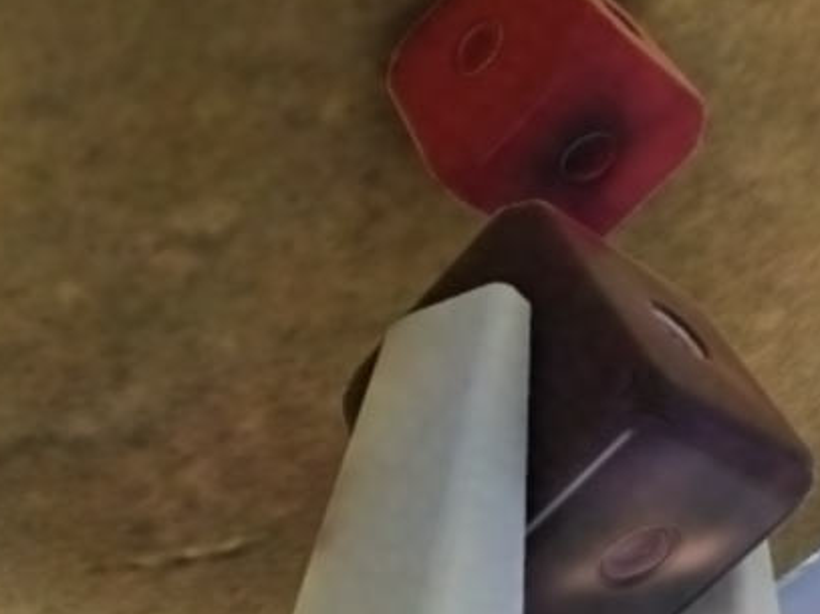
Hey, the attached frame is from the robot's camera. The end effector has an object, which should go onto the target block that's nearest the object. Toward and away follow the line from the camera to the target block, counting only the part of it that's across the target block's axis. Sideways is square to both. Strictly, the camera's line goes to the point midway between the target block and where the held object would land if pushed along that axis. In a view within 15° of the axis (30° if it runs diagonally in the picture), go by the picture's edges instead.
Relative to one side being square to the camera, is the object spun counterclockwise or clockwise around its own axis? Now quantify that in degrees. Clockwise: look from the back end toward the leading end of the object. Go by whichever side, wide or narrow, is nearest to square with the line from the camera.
25.4° counterclockwise
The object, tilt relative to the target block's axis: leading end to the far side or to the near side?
Far side
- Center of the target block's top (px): (591, 160)
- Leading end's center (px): (518, 341)
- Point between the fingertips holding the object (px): (583, 372)
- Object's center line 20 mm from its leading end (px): (579, 453)
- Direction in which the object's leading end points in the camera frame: [-0.37, -0.52, 0.77]
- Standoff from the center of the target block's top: 23.5 mm
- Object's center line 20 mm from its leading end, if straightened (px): (584, 465)
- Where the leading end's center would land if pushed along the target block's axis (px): (454, 220)
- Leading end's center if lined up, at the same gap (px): (669, 271)
